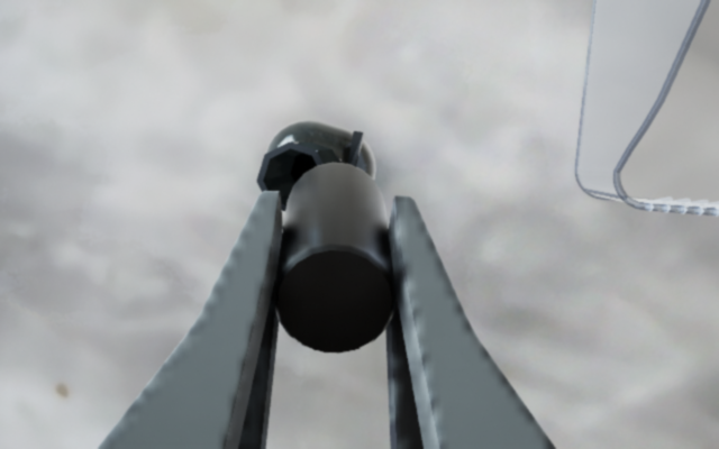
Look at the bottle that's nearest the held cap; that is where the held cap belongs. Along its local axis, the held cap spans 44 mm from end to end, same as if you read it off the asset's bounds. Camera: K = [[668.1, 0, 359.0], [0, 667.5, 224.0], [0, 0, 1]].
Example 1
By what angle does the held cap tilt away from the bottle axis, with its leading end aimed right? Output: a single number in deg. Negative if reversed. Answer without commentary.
-4.4
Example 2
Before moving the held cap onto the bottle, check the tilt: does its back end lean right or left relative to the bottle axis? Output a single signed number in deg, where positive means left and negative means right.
-4.4
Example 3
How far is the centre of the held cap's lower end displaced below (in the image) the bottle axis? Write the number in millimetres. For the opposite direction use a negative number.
6.2
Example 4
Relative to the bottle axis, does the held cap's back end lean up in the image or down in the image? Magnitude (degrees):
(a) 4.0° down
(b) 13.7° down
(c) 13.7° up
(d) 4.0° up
b
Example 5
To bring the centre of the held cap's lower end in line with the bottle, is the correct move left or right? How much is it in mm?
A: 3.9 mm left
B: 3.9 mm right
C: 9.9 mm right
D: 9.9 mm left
D
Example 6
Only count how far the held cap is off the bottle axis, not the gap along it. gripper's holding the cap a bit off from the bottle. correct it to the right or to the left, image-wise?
to the left
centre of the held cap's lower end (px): [336, 208]
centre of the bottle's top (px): [292, 178]
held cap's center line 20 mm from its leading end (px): [335, 243]
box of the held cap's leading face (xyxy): [287, 162, 384, 253]
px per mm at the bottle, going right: 4.5
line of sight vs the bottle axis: 8.9°
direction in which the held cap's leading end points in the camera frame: [-0.03, -0.34, 0.94]
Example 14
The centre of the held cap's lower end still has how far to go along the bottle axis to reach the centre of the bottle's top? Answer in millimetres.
Unclear when looking along the axis: roughly 0 to 7 mm. A look from the side would settle it.
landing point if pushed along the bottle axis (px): [338, 206]
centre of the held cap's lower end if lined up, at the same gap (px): [289, 179]
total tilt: 14.4°
